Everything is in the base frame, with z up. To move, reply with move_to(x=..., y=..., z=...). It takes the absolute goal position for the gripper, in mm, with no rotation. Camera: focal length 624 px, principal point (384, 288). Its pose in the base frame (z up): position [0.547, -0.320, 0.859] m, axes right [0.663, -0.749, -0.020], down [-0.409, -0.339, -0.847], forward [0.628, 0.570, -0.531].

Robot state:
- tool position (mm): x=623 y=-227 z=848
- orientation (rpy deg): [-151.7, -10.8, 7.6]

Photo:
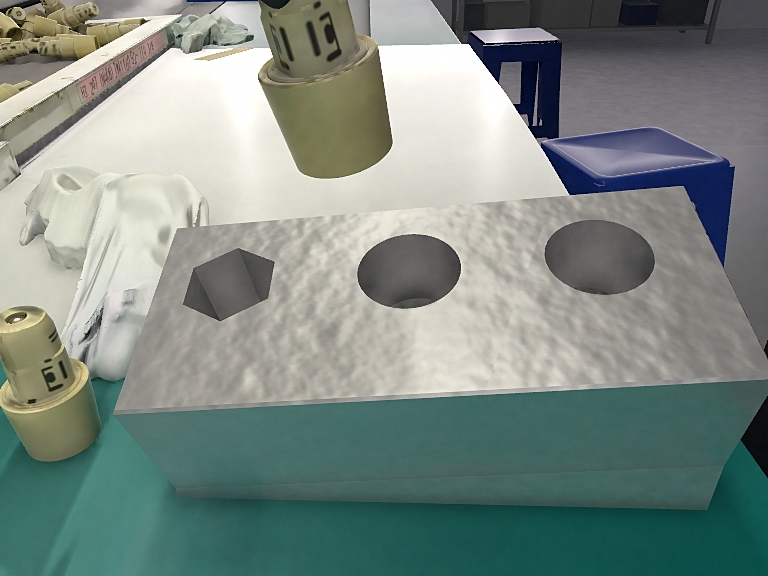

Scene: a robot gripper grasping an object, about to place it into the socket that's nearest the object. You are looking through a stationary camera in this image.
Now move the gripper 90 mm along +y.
move_to(x=623, y=-137, z=848)

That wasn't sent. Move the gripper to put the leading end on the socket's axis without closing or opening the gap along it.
move_to(x=628, y=-236, z=848)
